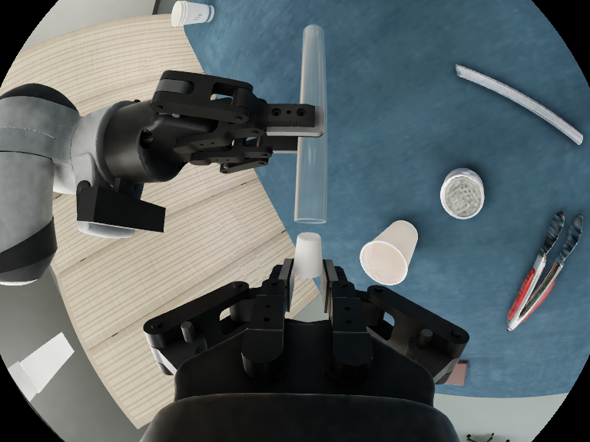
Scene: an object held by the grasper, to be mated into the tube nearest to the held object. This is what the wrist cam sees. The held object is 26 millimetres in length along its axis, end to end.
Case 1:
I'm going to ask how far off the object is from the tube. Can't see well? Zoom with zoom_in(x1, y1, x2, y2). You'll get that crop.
zoom_in(260, 200, 360, 300)
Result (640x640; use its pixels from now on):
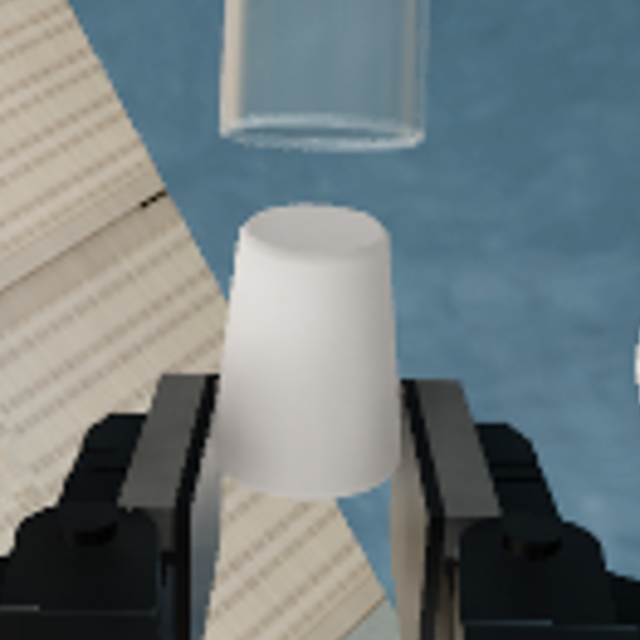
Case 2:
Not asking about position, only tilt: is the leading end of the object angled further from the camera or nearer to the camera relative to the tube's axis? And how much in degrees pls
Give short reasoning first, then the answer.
If it were straight, the object would be seen about 87° from end-on
It's seen about 110° from end-on
Its back end leans 110 - 87 = 23° further from the camera, so its leading end points nearer to the camera
=> Nearer, 23°
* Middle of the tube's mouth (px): (322, 139)
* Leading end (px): (314, 227)
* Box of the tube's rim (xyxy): [231, 127, 413, 149]
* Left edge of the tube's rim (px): (230, 135)
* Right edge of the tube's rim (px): (413, 142)
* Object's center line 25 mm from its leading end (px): (306, 444)
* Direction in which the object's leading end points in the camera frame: [0.01, -0.96, -0.28]
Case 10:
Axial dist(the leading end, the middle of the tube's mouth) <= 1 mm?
No
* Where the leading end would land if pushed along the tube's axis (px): (317, 140)
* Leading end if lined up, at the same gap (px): (318, 227)
